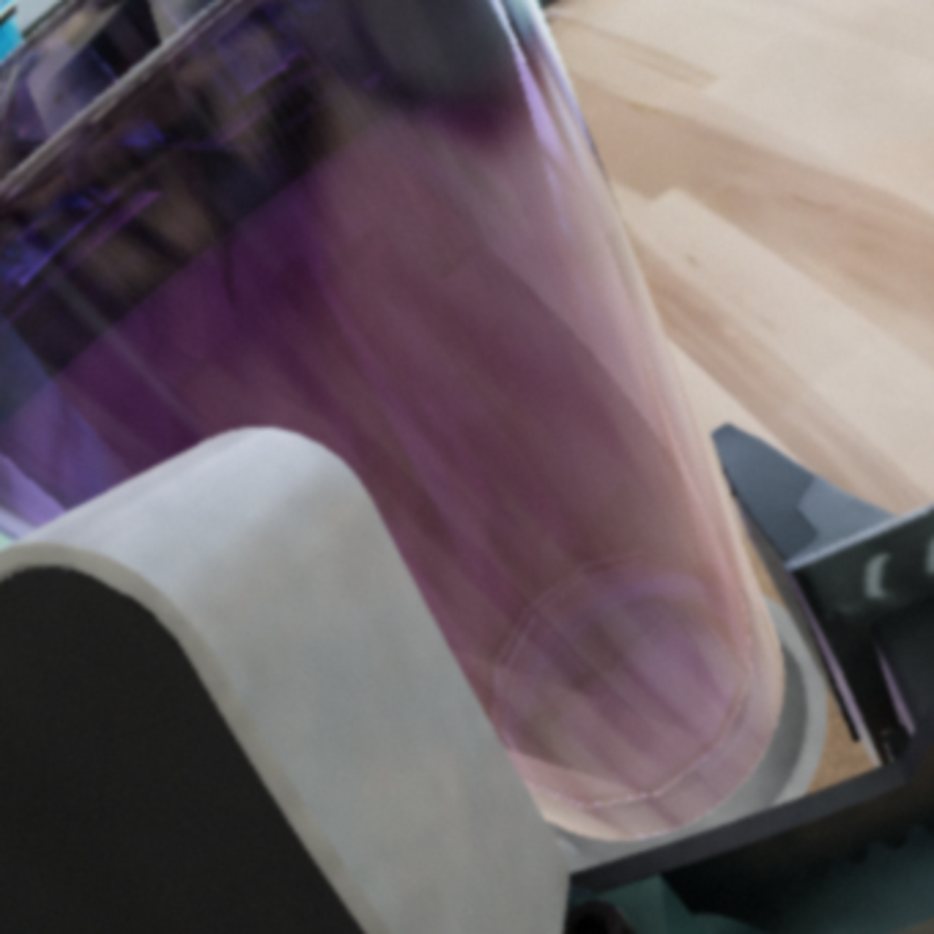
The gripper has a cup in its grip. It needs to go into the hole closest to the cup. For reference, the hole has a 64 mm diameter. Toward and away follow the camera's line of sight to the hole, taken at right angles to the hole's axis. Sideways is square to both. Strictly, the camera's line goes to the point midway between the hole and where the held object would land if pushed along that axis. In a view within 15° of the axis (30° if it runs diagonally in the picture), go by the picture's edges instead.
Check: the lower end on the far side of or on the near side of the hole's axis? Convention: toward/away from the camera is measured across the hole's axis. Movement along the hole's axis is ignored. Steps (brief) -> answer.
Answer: Lower end at (639, 698), hole at (657, 723)
Gap along the axis ≈ 7.2 mm
Pushed straight in, it lands at (651, 711)
Its miss has a component of 13.6 px to the far side
Scale that way ≈ 4.06 px/mm
Offset = 13.6 / 4.06 = 3.3 mm
Final answer: Far side

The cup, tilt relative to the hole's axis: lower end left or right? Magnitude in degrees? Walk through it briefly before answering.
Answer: Lower end at (639, 698)
50 mm back along its center line: (530, 579)
If it were straight, that would be at (531, 580)
The difference has a component of 0.2 px left
At about 6.04 px/mm, that's 0.2 / 6.04 = 0.0 mm
Its top leans asin(0.0 / 50) = 0° that way
Final answer: 0°
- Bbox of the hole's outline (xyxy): [520, 591, 807, 871]
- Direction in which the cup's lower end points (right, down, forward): [0.42, 0.59, 0.68]
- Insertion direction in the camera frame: [0.42, 0.59, 0.69]
